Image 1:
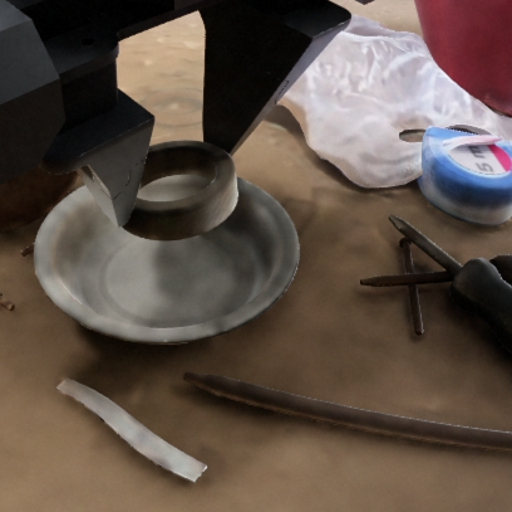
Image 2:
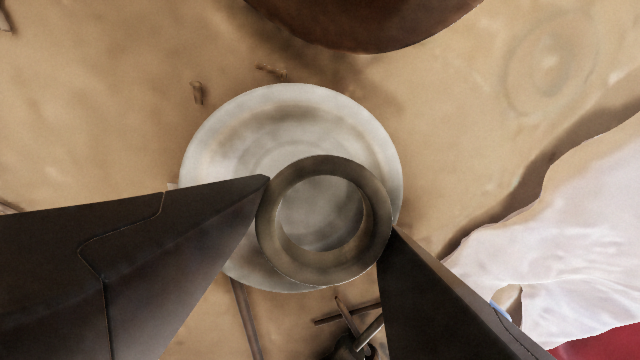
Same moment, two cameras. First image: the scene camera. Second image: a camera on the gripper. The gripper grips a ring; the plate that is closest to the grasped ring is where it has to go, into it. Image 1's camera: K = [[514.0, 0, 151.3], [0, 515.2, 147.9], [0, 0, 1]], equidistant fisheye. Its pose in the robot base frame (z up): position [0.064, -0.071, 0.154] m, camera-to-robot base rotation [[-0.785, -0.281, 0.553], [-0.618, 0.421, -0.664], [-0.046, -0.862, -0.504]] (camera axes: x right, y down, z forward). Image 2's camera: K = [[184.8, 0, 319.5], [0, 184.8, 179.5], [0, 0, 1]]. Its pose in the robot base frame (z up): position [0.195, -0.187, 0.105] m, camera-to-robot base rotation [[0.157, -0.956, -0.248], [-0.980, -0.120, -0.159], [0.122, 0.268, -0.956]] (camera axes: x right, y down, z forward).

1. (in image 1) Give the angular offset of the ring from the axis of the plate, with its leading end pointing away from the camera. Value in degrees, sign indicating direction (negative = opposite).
0
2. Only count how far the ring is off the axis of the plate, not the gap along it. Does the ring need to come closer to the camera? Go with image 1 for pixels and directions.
Yes.
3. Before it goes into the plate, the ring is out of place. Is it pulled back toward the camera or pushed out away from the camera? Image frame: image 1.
Pushed out
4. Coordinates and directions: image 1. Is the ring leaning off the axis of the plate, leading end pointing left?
No
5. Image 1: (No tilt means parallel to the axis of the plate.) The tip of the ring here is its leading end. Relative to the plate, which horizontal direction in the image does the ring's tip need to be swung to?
Left
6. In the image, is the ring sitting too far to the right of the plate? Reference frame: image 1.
Yes
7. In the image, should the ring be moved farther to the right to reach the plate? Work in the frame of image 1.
No
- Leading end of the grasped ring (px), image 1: (175, 200)
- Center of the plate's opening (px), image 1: (165, 235)
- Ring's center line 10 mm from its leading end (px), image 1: (171, 180)
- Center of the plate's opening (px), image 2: (299, 204)
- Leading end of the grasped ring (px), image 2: (322, 212)
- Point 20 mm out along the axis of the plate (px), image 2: (300, 225)
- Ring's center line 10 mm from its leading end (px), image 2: (324, 221)
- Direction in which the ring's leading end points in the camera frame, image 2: [-0.06, -0.16, 0.98]
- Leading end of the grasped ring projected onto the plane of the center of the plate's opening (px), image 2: (319, 203)
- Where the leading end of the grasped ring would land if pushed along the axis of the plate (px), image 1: (176, 221)
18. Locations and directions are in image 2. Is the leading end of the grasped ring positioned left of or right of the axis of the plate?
Right
